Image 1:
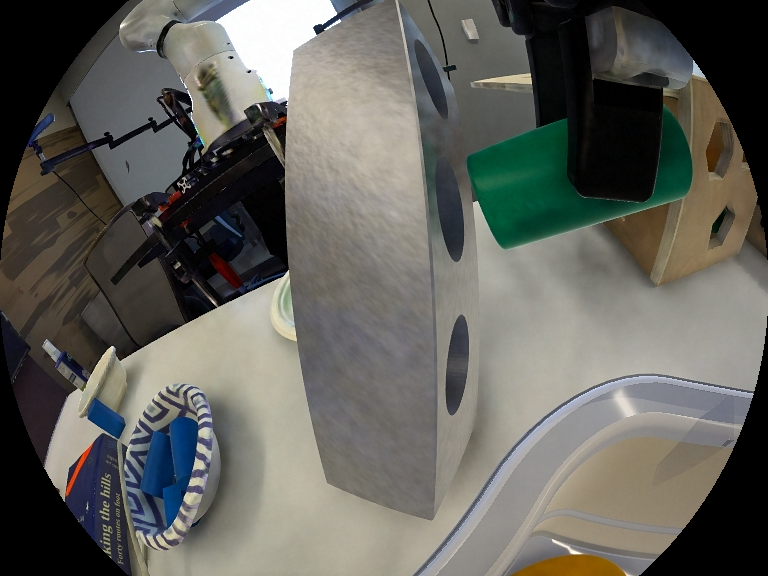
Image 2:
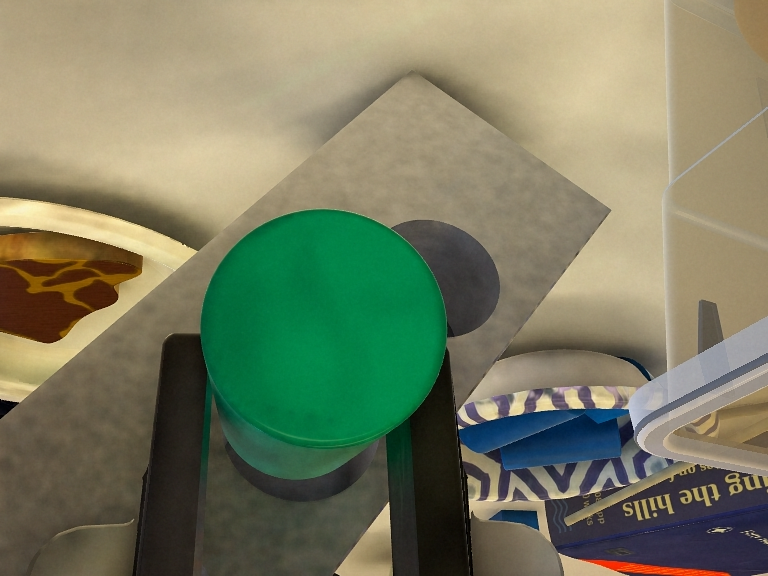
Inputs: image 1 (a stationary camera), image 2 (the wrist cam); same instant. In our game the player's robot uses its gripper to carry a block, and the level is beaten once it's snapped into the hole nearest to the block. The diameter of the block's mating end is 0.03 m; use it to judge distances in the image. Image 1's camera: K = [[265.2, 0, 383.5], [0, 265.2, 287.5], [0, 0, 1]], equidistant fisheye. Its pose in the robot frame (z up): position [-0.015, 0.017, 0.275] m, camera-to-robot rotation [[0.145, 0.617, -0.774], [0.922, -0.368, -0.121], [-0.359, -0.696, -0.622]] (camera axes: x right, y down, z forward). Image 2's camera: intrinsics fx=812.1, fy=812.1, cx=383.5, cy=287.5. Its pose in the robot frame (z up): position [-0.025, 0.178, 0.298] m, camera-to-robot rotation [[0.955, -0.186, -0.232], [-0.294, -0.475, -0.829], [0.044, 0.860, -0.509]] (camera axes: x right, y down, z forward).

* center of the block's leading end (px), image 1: (487, 202)
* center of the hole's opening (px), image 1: (452, 208)
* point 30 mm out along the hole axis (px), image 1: (554, 200)
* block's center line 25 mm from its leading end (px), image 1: (565, 175)
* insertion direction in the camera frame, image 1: [-0.87, 0.02, 0.48]
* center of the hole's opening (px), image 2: (302, 422)
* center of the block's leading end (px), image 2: (297, 399)
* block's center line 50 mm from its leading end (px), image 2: (319, 343)
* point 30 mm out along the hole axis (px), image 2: (325, 357)
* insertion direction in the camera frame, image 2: [-0.21, 0.51, 0.84]
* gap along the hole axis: 10.3 mm
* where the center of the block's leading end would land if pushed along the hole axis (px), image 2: (291, 419)
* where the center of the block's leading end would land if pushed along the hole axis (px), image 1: (453, 206)

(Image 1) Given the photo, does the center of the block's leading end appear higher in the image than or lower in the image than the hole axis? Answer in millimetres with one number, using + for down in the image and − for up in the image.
-0.6

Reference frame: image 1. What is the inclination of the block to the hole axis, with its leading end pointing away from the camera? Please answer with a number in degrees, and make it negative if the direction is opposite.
4

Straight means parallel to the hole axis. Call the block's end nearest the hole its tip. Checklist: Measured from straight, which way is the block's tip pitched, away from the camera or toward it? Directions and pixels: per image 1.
The tip is pitched 4° away from the camera.

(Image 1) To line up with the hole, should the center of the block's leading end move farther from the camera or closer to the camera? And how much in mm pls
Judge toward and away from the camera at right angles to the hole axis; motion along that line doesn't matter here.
closer, 2.2 mm

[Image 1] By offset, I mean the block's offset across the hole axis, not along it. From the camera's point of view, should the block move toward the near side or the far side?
Toward the near side.

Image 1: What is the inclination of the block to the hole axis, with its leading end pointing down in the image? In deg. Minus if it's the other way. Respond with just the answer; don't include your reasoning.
14

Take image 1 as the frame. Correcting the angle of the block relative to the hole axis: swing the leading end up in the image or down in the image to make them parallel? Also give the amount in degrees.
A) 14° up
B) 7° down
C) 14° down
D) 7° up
A

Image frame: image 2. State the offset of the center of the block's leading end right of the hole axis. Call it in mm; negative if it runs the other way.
-2.3
